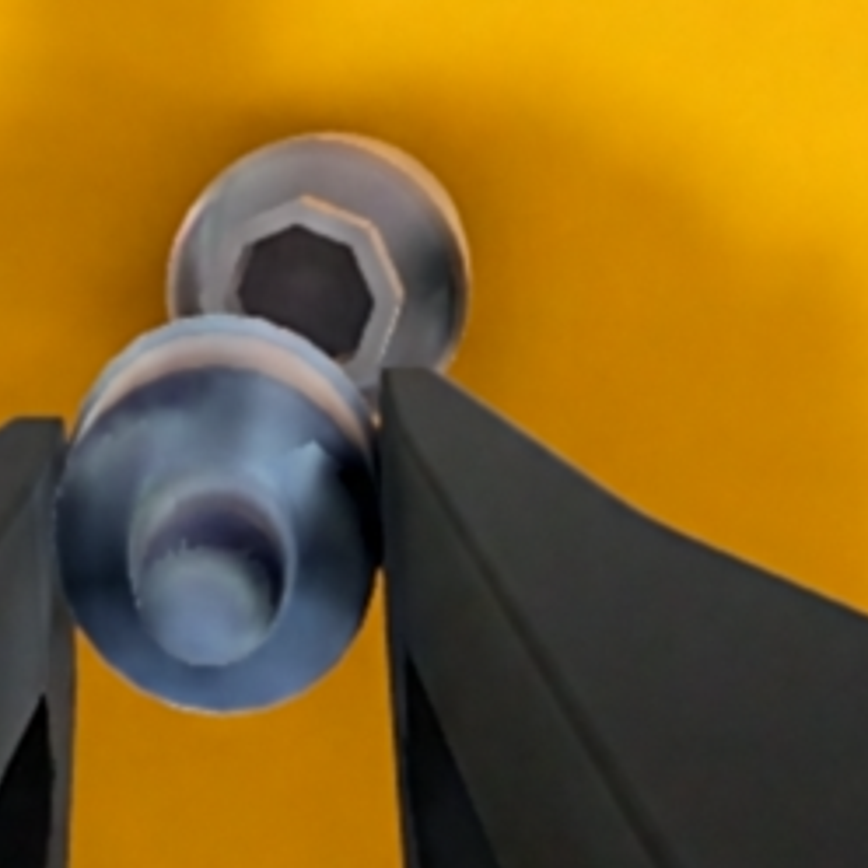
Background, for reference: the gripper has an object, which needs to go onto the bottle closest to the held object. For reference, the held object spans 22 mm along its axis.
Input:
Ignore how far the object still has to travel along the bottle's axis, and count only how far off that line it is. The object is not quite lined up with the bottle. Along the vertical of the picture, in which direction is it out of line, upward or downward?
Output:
Downward

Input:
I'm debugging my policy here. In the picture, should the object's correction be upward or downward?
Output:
Upward

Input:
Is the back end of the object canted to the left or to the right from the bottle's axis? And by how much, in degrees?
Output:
5° right

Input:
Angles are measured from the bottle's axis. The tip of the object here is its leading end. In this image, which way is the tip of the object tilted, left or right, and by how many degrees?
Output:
Left, 5 degrees

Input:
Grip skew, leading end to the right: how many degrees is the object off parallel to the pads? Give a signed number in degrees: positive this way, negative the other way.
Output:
1

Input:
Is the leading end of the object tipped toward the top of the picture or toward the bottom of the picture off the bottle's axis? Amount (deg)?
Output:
4° up

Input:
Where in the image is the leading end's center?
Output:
(228, 482)

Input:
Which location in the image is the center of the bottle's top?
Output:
(298, 301)

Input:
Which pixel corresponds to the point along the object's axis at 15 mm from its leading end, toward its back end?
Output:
(217, 555)

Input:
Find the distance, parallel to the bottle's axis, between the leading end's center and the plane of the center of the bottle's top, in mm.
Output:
Can't tell exactly from nearly end-on: roughly 19 to 35 mm. A look from the side would settle it.

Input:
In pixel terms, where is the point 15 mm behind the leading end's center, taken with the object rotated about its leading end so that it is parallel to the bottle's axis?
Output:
(190, 532)

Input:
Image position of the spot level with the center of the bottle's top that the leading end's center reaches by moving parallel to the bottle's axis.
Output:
(281, 412)
